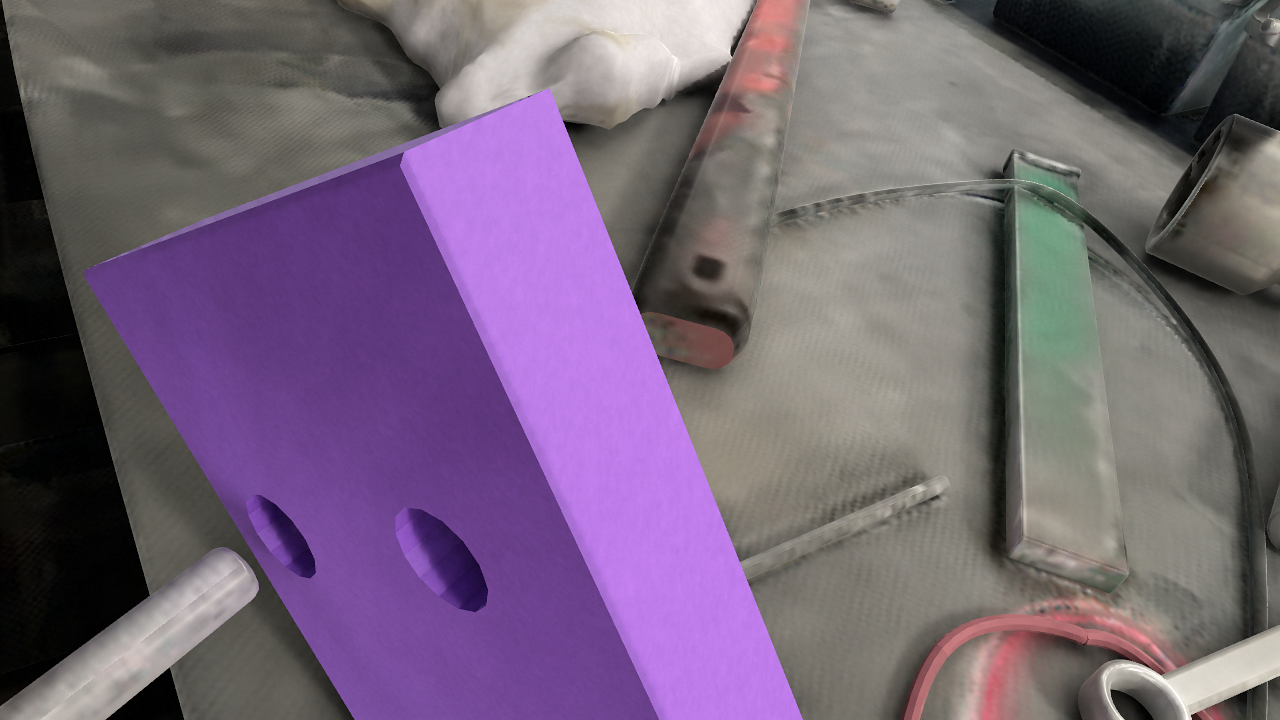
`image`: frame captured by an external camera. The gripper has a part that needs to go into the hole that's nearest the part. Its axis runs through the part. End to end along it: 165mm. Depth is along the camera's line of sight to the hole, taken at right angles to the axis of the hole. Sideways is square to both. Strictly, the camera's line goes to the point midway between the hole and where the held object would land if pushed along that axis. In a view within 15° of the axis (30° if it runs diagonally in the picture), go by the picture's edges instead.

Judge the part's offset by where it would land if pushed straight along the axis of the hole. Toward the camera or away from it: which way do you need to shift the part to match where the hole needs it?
Toward
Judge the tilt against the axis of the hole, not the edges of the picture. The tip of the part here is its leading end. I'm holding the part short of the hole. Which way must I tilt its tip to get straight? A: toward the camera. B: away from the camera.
A
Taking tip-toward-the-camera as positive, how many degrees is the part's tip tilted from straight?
-4.5 degrees
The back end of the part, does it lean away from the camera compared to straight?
No
